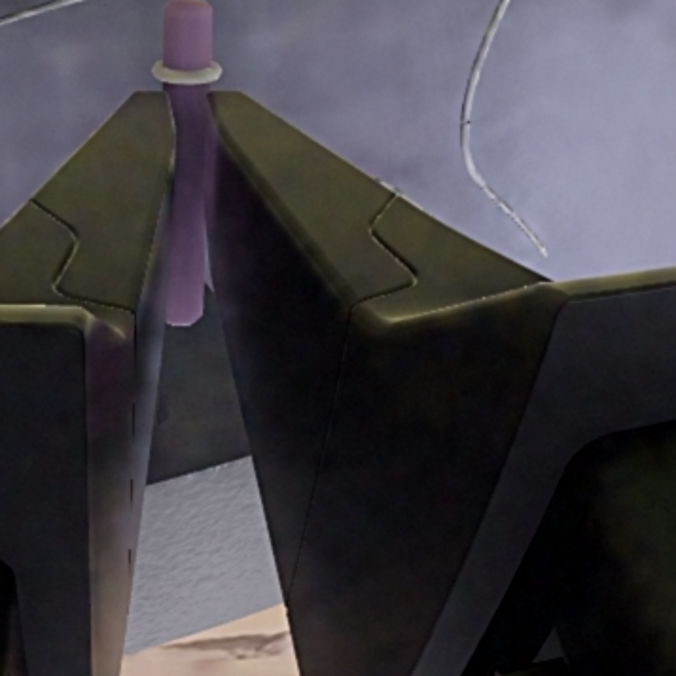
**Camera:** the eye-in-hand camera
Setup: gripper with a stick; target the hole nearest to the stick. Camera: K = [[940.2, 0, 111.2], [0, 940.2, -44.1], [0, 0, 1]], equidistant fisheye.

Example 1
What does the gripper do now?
Tilt the stick's back end 8° closer to the camera, pivoting on its leading end. Move the stick 4 mm left and 3 mm farther from the camera. Then guide it straight in.
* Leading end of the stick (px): (179, 318)
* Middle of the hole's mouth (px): (141, 406)
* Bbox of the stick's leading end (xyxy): [157, 307, 202, 328]
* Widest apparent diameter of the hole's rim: 62 px
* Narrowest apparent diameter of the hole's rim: 40 px
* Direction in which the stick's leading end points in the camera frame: [0.00, 0.99, 0.13]
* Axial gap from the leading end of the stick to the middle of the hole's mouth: 18 mm
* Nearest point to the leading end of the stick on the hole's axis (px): (145, 304)
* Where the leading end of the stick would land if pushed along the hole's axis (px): (173, 420)
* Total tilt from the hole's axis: 8°
